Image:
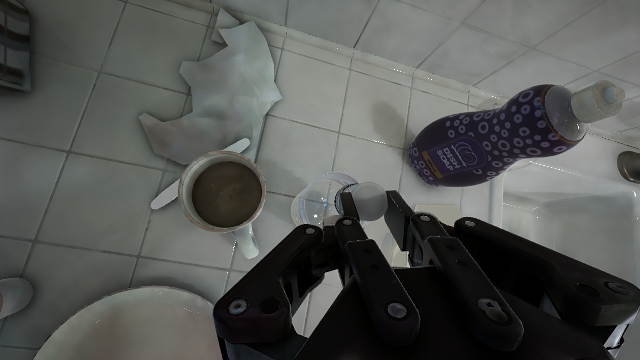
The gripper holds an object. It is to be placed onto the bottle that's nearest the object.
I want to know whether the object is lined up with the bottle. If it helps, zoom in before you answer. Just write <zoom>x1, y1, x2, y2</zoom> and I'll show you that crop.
<zoom>310, 150, 410, 250</zoom>
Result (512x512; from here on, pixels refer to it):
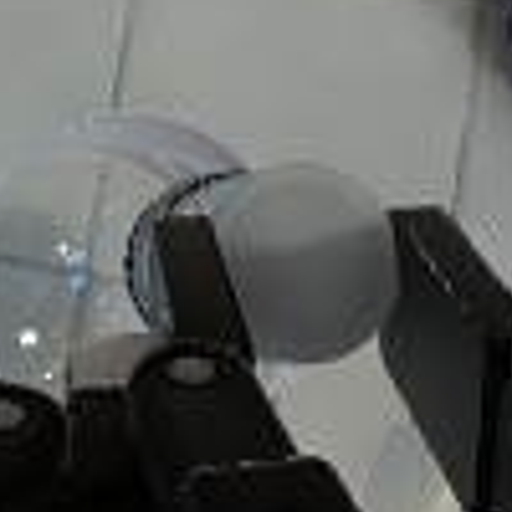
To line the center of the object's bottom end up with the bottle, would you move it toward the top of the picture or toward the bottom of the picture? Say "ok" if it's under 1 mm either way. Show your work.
Leading end at (281, 267), bottle at (247, 258)
Gap along the axis ≈ 11.6 mm
Pushed straight on, it lands at (250, 273)
Its miss has a component of 14.9 px toward the bottom of the picture
Scale that way ≈ 7.16 px/mm
Offset = 14.9 / 7.16 = 2.1 mm
Answer: up
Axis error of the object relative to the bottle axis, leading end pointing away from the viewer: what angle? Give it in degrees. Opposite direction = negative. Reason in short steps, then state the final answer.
If it were straight, the object would be seen about 22° from end-on
It's seen about 12° from end-on
Its back end leans 22 - 12 = 10° toward the viewer, so its leading end points away from the viewer
Answer: 10
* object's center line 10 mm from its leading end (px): (297, 263)
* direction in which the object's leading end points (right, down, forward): [-0.03, 0.13, 0.99]
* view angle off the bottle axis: 21°
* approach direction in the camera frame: [-0.21, 0.15, 0.97]
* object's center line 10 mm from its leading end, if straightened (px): (311, 261)
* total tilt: 11°
